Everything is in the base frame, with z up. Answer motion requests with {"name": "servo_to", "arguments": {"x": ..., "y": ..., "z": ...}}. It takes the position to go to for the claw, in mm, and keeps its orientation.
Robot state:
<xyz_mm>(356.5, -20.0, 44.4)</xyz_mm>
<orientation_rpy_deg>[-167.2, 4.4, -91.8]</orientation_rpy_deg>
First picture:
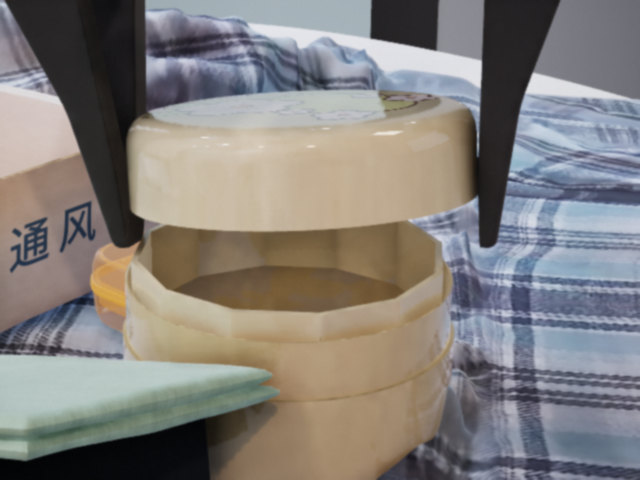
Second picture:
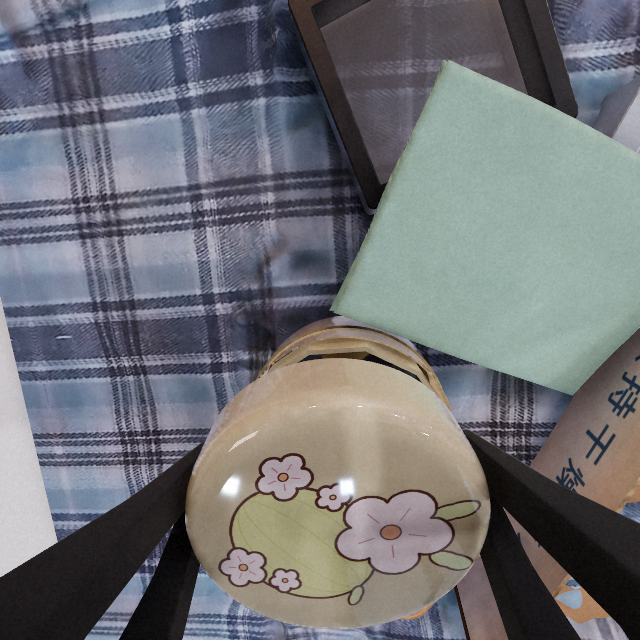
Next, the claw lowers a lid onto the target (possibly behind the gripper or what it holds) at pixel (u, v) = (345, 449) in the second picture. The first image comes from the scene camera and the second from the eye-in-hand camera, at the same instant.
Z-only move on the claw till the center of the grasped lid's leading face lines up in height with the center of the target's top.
{"name": "servo_to", "arguments": {"x": 356.5, "y": -20.0, "z": 31.7}}

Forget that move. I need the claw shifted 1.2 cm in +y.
{"name": "servo_to", "arguments": {"x": 356.5, "y": -8.0, "z": 44.4}}

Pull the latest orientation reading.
[-167.2, 4.4, -91.8]
